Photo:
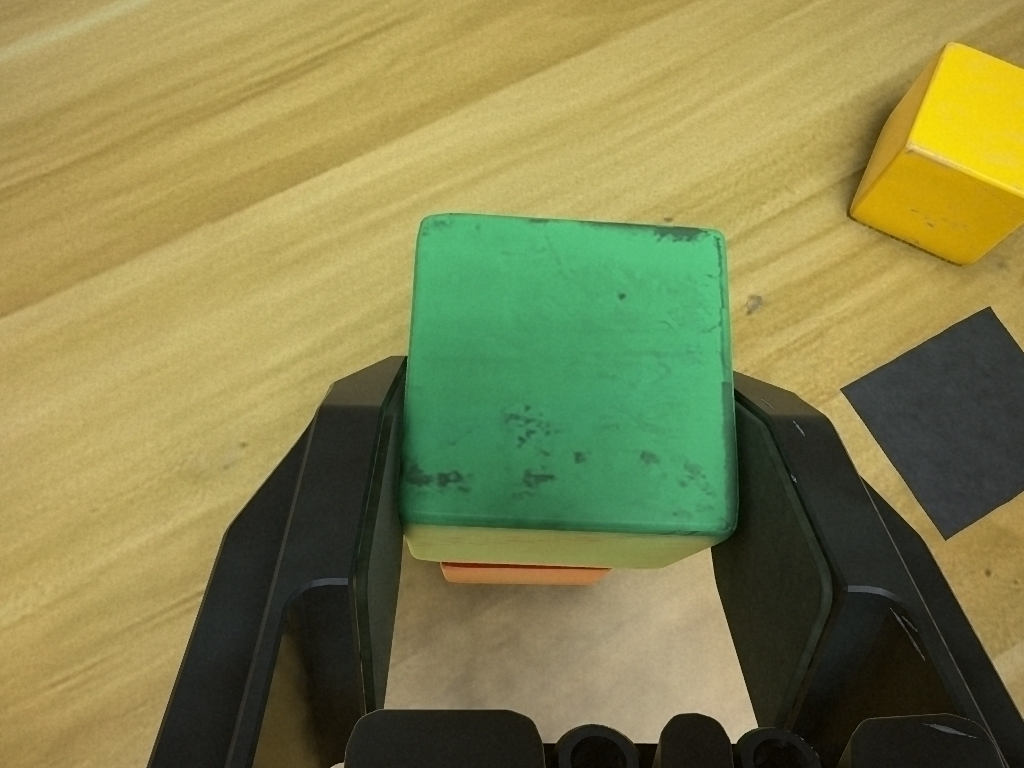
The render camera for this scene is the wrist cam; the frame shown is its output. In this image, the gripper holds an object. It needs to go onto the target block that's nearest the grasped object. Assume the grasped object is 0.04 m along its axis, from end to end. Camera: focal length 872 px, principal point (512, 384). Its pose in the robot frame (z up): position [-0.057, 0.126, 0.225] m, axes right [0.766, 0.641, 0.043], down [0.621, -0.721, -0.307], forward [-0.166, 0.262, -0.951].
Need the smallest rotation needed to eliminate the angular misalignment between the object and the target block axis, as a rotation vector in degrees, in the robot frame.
[1, -1, 0]
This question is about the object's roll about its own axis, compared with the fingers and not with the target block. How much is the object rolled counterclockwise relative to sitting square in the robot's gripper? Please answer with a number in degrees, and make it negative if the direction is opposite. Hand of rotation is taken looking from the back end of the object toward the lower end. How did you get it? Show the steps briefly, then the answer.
Across its lower end, its midline runs from (419, 437) to (661, 448)
Square in the fingers, that would run from (418, 440) to (661, 445)
So it's rolled about 1° clockwise
=> -1
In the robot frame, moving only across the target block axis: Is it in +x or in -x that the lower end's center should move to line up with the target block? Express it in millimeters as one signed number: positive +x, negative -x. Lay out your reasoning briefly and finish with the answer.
Move right ≈ 1.7 mm, along [0.77, 0.64, 0.00]
Move down in the image ≈ -5.9 mm, along [0.64, -0.77, 0.00]
x: 1.7 × 0.77 + -5.9 × 0.64 = -2.5 mm
=> -2.5
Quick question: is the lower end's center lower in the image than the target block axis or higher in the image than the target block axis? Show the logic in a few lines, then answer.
Lower end at (541, 443), target block at (529, 480)
Gap along the axis ≈ 59.2 mm
Pushed straight on, it lands at (521, 505)
Its miss has a component of 25.2 px down in the image
Scale that way ≈ 4.29 px/mm
Offset = 25.2 / 4.29 = 5.9 mm
=> lower
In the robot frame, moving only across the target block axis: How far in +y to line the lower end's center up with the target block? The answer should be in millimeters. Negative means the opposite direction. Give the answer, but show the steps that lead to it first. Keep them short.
Move right ≈ 1.7 mm, along [0.77, 0.64, 0.00]
Move down in the image ≈ -5.9 mm, along [0.64, -0.77, 0.00]
y: 1.7 × 0.64 + -5.9 × -0.77 = 5.6 mm
=> 5.6
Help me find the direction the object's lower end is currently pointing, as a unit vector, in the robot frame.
[-0.02, -0.01, -1.00]
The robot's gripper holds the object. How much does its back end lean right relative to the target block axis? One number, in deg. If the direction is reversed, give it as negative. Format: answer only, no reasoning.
1
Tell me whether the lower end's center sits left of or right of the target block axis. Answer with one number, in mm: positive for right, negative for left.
-1.7
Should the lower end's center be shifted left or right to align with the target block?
right
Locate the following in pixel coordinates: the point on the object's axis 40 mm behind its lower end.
(573, 364)
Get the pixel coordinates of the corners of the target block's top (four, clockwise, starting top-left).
(444, 395), (613, 399), (618, 569), (438, 567)
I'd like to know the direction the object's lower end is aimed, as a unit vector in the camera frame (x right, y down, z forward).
[-0.06, 0.30, 0.95]
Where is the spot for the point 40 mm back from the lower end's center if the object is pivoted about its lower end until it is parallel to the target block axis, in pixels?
(565, 362)
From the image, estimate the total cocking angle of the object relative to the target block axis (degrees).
1 degree
